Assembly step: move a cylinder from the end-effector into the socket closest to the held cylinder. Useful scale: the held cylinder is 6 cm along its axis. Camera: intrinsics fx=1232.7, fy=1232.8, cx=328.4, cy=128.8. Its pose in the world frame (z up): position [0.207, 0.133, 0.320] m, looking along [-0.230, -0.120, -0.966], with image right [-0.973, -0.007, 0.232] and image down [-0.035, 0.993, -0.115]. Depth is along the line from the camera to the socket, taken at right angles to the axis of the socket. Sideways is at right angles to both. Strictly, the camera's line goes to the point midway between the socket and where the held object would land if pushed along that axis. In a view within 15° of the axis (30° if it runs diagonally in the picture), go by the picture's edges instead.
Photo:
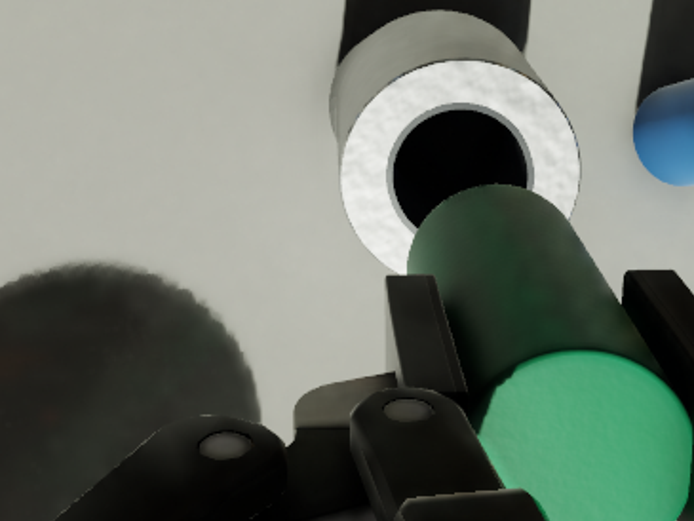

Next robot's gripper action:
Shift the cylinder 7.4 mm away from the viewer. Then slide it straight in.

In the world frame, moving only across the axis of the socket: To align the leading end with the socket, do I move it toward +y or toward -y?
+y

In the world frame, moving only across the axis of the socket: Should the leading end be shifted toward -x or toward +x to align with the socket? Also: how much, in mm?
-x, 3.0 mm

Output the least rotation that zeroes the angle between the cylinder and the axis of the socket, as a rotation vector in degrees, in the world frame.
[-1, 1, 0]

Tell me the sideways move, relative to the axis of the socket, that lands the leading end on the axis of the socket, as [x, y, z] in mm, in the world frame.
[-3.0, 6.4, -2.0]

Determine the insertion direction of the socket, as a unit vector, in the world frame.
[-0.21, -0.38, -0.90]
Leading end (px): [494, 269]
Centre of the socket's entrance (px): [460, 177]
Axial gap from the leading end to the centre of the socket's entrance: 70.4 mm
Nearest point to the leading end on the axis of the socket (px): [507, 309]
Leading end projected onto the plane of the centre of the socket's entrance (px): [450, 146]
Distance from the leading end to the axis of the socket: 7.4 mm
